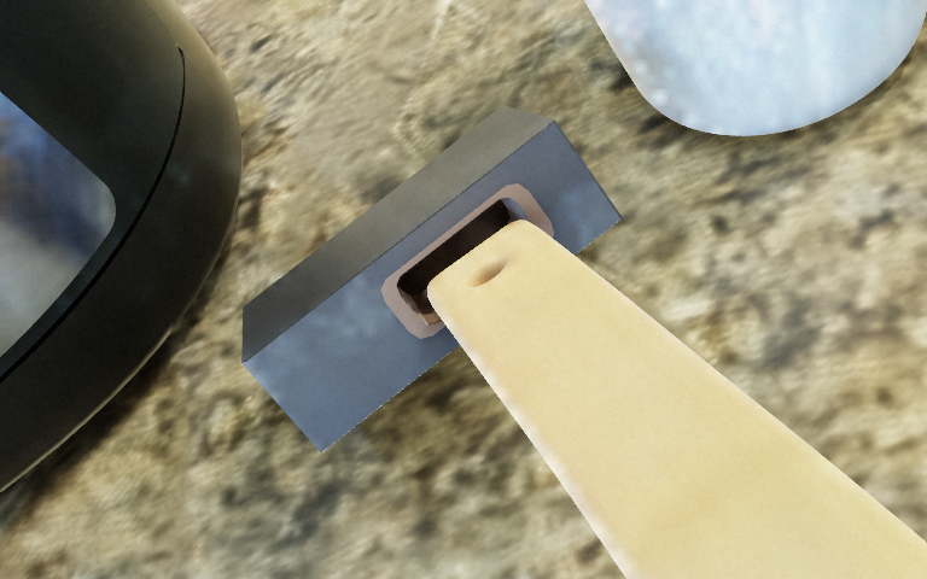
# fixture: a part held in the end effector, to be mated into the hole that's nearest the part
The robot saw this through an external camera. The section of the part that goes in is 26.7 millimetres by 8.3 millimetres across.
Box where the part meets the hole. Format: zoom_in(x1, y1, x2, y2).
zoom_in(320, 110, 620, 410)
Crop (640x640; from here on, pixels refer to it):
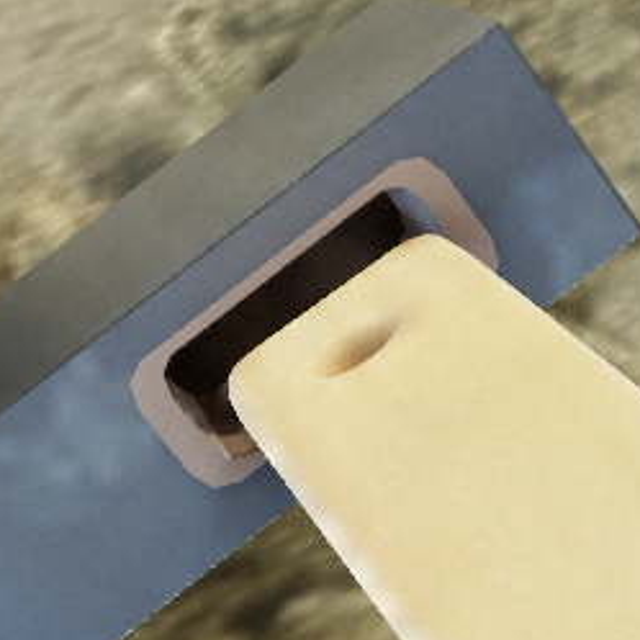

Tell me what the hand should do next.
Roll the part 2 deg counterclockwise, as seen from its back end. Then push it straight in.

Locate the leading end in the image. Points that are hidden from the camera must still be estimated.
[341, 327]

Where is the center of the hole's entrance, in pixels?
[316, 323]

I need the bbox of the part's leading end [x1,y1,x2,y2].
[231, 236, 446, 418]

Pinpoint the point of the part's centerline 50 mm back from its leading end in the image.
[479, 472]

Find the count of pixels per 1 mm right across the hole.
9.7

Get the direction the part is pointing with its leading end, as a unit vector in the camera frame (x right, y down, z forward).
[-0.20, -0.25, 0.95]

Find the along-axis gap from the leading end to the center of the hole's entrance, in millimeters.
4.2 mm

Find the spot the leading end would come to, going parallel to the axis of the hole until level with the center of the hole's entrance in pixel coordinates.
[332, 318]

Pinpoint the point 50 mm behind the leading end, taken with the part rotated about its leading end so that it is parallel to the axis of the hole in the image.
[474, 460]
